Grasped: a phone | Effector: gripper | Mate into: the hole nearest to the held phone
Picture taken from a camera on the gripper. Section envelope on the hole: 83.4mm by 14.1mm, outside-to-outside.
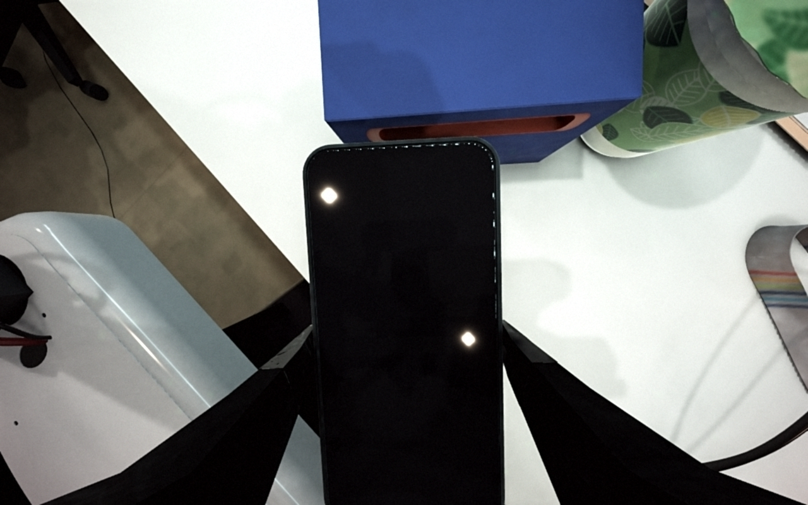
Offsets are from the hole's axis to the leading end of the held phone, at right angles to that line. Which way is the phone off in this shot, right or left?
It's off to the left.

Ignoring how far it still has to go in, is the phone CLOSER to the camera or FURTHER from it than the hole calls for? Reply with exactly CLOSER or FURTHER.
CLOSER

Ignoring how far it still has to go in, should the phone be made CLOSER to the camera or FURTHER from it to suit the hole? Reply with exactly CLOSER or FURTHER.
FURTHER

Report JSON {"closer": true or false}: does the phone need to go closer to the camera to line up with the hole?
{"closer": false}

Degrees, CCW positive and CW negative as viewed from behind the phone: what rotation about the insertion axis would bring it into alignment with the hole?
1.8°

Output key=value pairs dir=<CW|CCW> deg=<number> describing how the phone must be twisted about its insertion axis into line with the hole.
dir=CCW deg=1.8
